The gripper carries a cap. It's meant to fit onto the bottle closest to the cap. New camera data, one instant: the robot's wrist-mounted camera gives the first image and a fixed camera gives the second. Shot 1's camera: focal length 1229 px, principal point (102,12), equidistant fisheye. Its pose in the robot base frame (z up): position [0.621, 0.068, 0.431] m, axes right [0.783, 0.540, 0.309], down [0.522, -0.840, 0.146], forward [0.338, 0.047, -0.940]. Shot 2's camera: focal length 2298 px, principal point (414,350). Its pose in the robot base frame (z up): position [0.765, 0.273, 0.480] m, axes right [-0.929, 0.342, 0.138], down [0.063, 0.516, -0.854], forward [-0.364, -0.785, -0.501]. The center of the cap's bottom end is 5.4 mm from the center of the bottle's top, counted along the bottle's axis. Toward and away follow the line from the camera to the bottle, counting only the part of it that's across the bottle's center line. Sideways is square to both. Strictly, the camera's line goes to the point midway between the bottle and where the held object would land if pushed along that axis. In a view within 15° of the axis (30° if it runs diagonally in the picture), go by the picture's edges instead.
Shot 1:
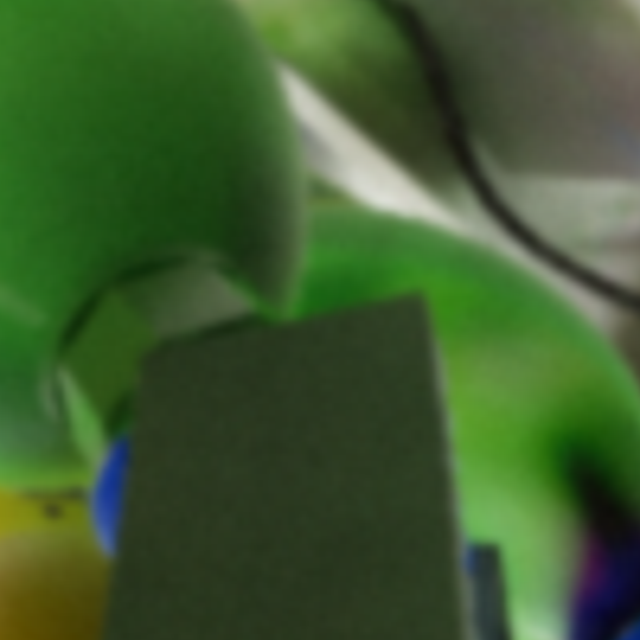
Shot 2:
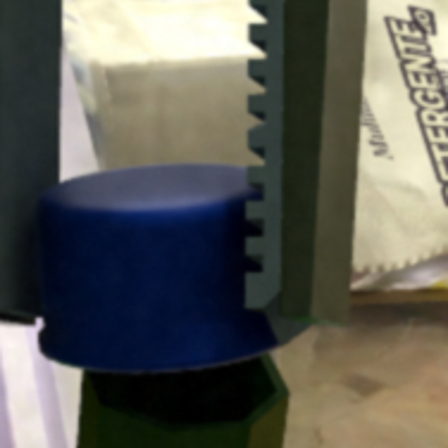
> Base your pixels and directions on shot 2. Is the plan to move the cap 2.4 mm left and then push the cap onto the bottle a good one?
Not yet. That move goes the wrong way. Swing the cap's tail end 10.0° right and 14.6° toward the camera, pivoting on its leading end. Move the cap 2.4 mm right. Then slide it straight on.
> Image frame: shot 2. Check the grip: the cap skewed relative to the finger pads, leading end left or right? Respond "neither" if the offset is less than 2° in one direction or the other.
neither
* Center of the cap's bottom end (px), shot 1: (254,475)
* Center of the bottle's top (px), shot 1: (223,431)
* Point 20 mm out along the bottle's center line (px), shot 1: (317,534)
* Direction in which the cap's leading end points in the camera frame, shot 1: [-0.21, -0.43, 0.88]
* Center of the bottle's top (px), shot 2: (186,376)
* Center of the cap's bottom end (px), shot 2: (170,334)
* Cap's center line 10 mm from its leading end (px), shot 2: (163,254)
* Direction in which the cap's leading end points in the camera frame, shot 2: [0.05, 0.96, 0.28]
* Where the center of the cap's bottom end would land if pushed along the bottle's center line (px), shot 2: (166,372)
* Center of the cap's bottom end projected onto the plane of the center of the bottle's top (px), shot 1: (232,450)
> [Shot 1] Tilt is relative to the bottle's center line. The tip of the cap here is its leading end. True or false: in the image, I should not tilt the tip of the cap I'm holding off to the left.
False
